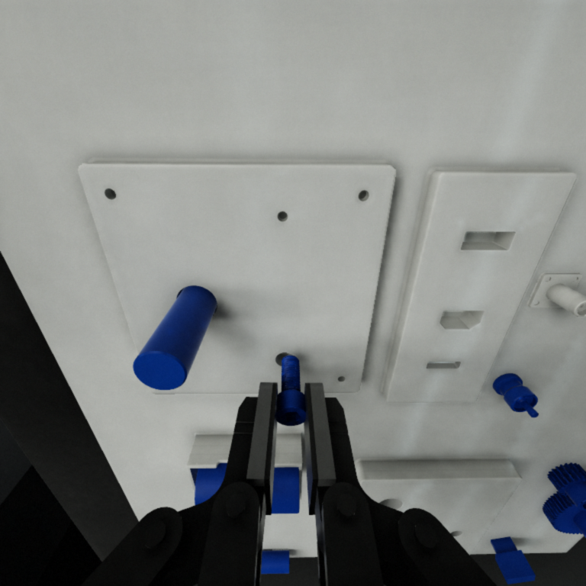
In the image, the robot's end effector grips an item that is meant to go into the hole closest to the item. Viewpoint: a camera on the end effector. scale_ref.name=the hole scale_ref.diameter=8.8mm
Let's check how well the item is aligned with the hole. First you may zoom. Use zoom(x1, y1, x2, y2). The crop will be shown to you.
zoom(230, 310, 350, 430)
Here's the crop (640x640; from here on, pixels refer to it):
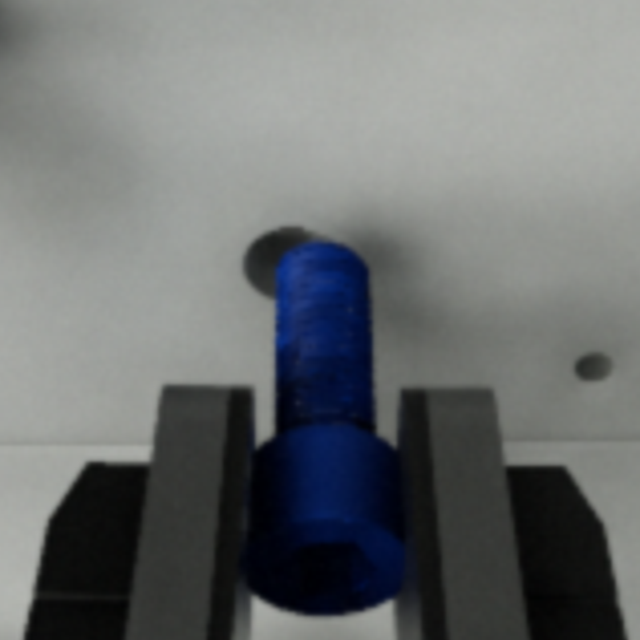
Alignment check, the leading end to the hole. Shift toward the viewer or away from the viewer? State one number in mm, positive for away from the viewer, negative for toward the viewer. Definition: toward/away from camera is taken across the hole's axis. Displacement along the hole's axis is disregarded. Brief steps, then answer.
Leading end at (323, 271), hole at (293, 266)
Gap along the axis ≈ 5.7 mm
Pushed straight in, it lands at (322, 227)
Its miss has a component of 38.5 px toward the viewer
Scale that way ≈ 8.44 px/mm
Offset = 38.5 / 8.44 = 4.6 mm
=> +4.6
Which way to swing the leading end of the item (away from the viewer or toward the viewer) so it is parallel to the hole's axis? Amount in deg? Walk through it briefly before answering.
If it were straight, the item would be seen about 42° from end-on
It's seen about 48° from end-on
Its tail end leans 48 - 42 = 6° away from the viewer, so its leading end points toward the viewer
=> 6° away
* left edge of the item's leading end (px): (276, 271)
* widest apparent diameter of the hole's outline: 97 px
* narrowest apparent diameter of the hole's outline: 74 px
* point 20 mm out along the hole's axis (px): (290, 436)
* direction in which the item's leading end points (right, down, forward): [-0.02, -0.57, 0.82]
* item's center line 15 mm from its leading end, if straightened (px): (324, 402)
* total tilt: 6°
